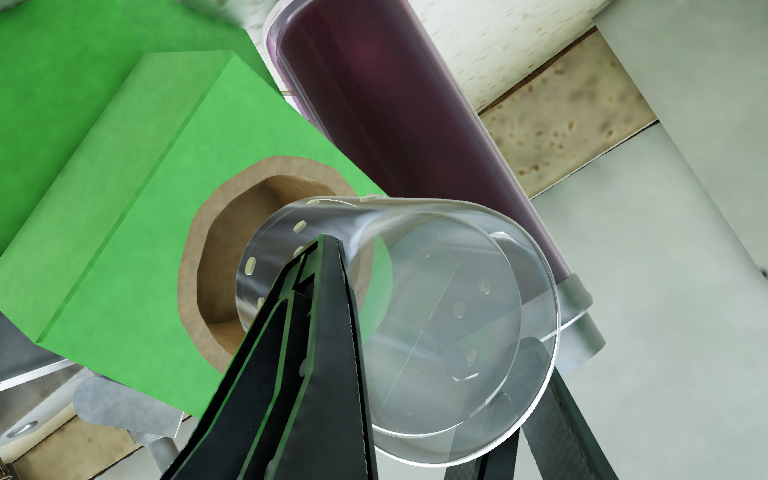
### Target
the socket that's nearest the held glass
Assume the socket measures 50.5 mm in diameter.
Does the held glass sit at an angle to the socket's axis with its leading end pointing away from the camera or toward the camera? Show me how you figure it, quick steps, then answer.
If it were straight, the held glass would be seen about 39° from end-on
It's seen about 25° from end-on
Its back end leans 39 - 25 = 14° toward the camera, so its leading end points away from the camera
=> Away
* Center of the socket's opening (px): [285, 270]
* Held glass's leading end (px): [319, 283]
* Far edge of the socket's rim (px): [353, 296]
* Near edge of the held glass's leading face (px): [240, 254]
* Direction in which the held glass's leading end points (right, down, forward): [-0.47, -0.10, 0.88]
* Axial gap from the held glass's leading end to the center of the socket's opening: 15.0 mm
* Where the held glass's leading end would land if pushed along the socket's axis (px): [285, 271]
